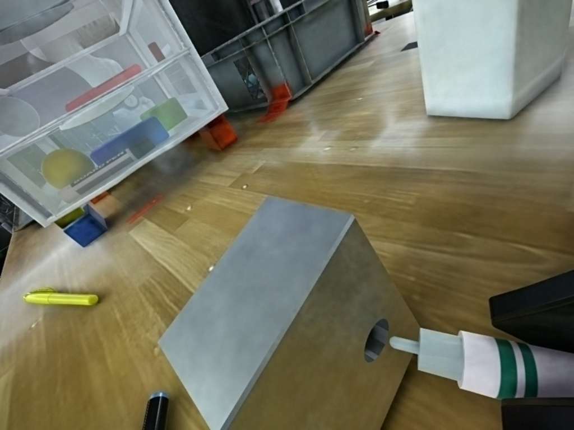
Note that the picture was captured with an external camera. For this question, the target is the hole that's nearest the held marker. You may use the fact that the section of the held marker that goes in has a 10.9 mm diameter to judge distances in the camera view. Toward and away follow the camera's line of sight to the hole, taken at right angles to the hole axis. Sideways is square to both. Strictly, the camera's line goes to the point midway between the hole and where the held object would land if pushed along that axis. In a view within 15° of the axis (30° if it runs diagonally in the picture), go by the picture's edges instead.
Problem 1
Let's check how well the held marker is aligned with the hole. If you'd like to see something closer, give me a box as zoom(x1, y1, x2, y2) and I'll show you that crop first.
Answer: zoom(280, 170, 540, 430)
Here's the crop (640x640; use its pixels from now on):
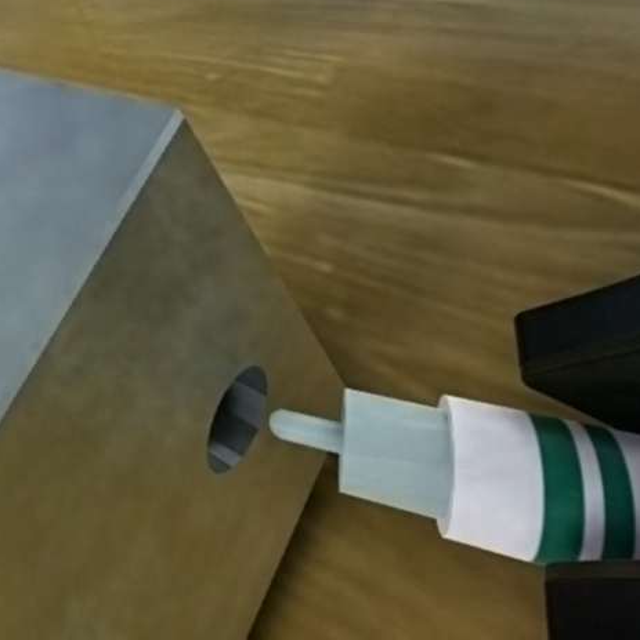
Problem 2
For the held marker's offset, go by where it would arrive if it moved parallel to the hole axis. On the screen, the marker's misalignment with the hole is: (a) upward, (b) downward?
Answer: (a) upward
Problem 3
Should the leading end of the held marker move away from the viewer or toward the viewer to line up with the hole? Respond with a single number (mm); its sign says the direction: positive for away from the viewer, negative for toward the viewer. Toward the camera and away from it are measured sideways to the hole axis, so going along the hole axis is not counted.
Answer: -1.2
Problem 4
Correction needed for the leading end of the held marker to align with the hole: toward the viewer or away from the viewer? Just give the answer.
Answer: toward
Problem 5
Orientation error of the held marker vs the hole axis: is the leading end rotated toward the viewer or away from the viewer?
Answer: toward
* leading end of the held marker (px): x=269, y=420
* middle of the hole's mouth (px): x=238, y=419
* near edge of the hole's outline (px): x=217, y=407
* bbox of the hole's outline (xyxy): [207, 365, 267, 473]
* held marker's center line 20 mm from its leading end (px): x=467, y=469
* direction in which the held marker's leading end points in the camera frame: [-0.90, -0.07, 0.42]
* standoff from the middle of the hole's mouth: 2.8 mm
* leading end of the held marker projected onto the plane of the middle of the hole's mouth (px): x=247, y=408
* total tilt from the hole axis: 23°
